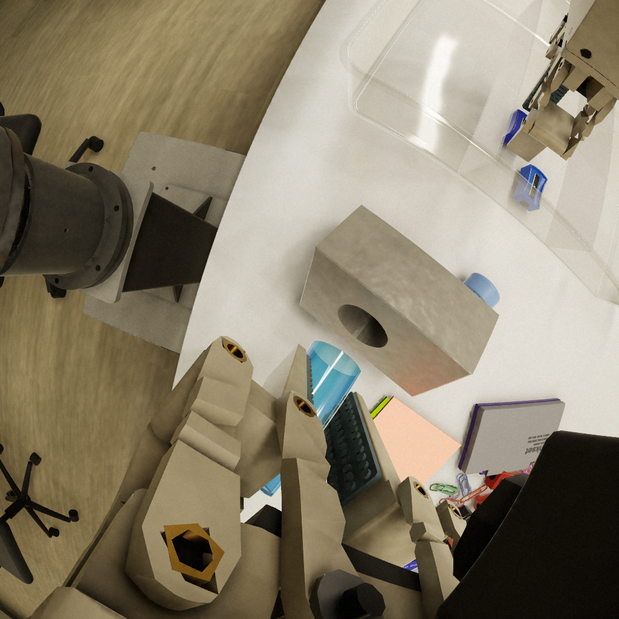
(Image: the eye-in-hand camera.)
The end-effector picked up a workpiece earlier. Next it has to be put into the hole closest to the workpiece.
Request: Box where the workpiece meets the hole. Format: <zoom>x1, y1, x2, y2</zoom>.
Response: <zoom>280, 220, 440, 380</zoom>
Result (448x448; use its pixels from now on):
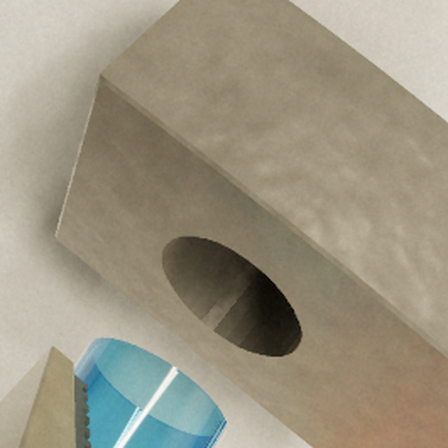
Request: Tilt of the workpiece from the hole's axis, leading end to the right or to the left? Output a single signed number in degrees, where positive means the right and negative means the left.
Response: -5.0
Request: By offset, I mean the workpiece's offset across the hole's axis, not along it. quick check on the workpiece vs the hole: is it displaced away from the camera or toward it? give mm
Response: toward the camera, 4 mm
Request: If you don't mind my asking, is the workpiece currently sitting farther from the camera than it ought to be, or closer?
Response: closer
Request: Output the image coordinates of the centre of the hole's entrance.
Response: (229, 298)
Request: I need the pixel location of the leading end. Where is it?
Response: (155, 390)
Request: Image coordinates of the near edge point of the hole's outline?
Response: (255, 265)
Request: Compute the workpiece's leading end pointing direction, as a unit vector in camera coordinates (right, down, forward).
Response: [0.56, -0.72, 0.41]
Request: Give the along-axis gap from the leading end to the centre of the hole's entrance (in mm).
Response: 23 mm
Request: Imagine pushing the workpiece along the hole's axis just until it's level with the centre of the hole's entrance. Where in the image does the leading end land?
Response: (236, 290)
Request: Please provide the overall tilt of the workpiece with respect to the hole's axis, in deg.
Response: 5.0°
